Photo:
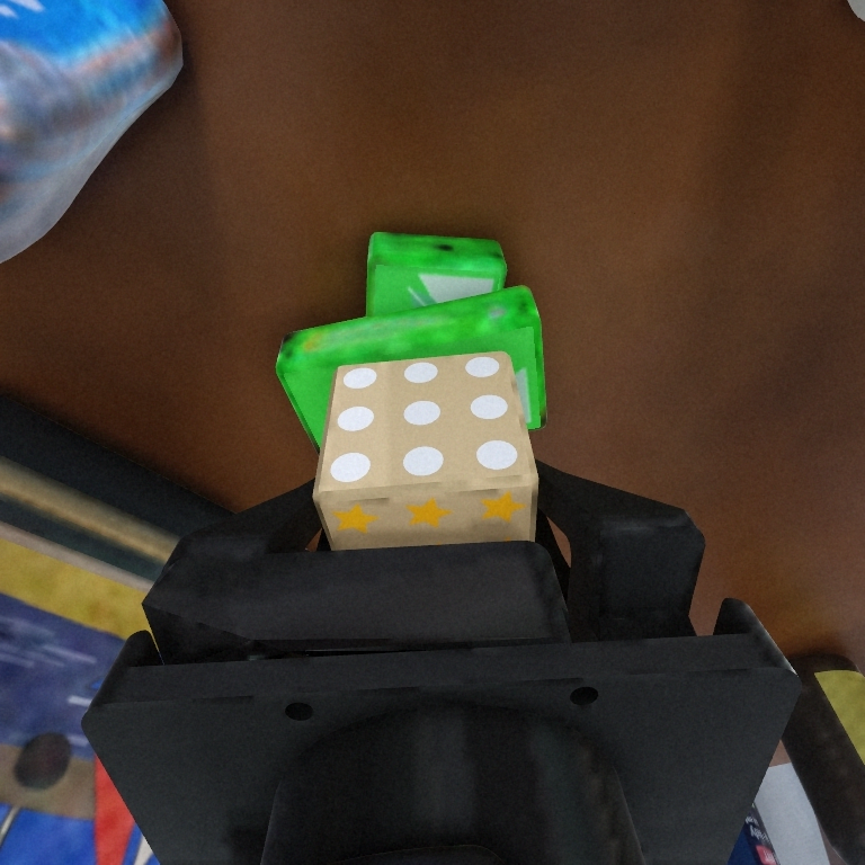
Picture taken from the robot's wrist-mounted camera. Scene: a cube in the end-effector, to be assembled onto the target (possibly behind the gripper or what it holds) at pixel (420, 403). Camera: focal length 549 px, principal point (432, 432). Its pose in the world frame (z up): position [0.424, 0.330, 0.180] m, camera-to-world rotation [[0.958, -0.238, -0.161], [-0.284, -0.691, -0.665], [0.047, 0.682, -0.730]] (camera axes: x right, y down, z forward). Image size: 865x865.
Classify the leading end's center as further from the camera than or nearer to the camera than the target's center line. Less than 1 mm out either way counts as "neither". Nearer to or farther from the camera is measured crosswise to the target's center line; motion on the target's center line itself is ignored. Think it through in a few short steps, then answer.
Leading end at (428, 420), target at (420, 403)
Gap along the axis ≈ 4.9 mm
Pushed straight on, it lands at (428, 411)
Its miss has a component of 7.8 px further from the camera
Scale that way ≈ 2.25 px/mm
Offset = 7.8 / 2.25 = 3.5 mm
=> further
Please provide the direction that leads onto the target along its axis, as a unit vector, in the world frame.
[0.00, 0.00, -1.00]
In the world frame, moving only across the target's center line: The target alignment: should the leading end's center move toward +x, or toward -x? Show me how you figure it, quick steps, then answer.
Move to the right ≈ -2.6 mm, along [0.97, -0.25, 0.00]
Move further from the camera ≈ -3.5 mm, along [-0.25, -0.97, 0.00]
x: -2.6 × 0.97 + -3.5 × -0.25 = -1.6 mm
=> -x
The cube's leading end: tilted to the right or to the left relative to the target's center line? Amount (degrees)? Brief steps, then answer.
Leading end at (428, 420)
30 mm back along its center line: (431, 488)
If it were straight, that would be at (433, 488)
The difference has a component of 1.6 px to the left
At about 3.39 px/mm, that's 1.6 / 3.39 = 0.5 mm
Its tail end leans asin(0.5 / 30) = 1° that way, so its leading end points to the right
=> 1° right
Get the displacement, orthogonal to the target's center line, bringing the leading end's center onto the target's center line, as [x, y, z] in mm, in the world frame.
[-1.6, 4.0, 0.0]
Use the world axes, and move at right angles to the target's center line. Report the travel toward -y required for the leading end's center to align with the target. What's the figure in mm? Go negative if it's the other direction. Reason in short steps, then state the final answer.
Move to the right ≈ -2.6 mm, along [0.97, -0.25, 0.00]
Move further from the camera ≈ -3.5 mm, along [-0.25, -0.97, 0.00]
y: -2.6 × -0.25 + -3.5 × -0.97 = 4.0 mm
=> -4.0
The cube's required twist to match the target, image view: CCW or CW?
CCW
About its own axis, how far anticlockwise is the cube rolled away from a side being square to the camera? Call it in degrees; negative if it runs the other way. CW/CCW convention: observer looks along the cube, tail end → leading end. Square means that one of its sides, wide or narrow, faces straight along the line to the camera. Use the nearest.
4
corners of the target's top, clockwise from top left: (276, 371), (538, 320), (547, 431), (324, 470)
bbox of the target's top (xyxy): [276, 320, 547, 470]
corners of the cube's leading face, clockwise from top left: (334, 363), (507, 347), (507, 467), (364, 479)
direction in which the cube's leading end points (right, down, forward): [-0.03, -0.68, 0.73]
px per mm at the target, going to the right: 3.0
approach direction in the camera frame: [-0.05, -0.68, 0.73]
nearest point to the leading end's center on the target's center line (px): (420, 413)
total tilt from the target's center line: 1°
